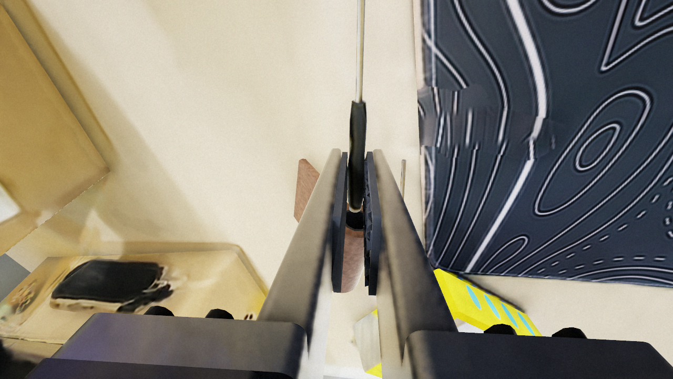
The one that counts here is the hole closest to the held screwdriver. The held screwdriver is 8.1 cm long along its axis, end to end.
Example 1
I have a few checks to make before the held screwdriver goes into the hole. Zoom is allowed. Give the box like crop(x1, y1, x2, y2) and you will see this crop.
crop(290, 140, 410, 260)
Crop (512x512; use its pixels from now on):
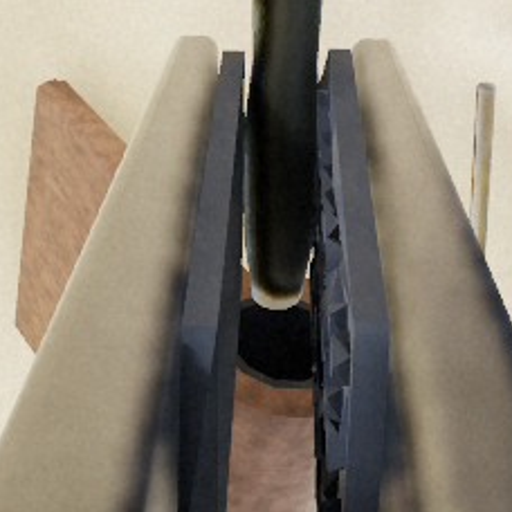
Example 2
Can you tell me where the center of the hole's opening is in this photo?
[283, 339]
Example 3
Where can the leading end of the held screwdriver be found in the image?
[276, 293]
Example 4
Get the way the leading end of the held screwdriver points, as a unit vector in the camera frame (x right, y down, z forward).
[0.01, 0.79, 0.61]
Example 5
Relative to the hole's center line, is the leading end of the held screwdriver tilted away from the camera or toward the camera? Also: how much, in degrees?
toward, 1°
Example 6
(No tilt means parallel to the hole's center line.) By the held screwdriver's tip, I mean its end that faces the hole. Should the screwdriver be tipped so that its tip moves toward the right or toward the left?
Its tip should move toward the left.
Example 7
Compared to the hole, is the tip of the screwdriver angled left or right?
Right.
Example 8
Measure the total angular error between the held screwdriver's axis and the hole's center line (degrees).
10°
